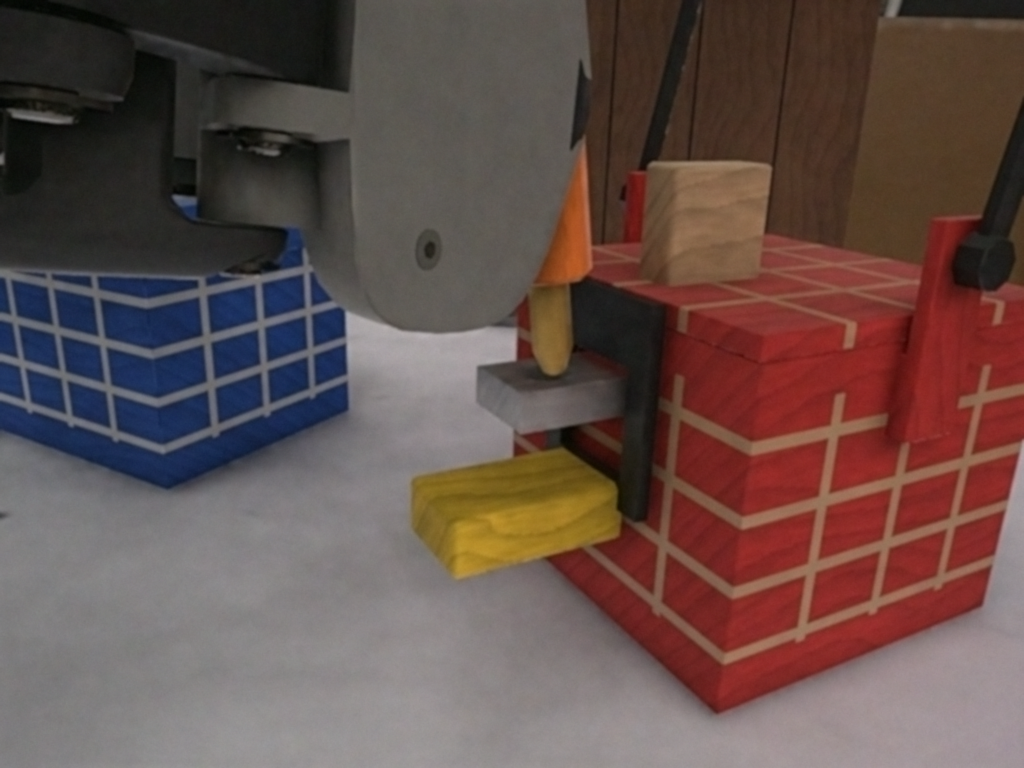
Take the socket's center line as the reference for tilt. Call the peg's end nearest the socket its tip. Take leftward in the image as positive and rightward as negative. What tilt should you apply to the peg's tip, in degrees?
7°
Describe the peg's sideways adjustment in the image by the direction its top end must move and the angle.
Right, 7°
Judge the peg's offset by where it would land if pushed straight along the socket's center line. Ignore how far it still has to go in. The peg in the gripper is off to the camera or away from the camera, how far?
To the camera, 8.3 mm.
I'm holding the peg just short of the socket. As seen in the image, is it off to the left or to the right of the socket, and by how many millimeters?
To the right, 1.6 mm
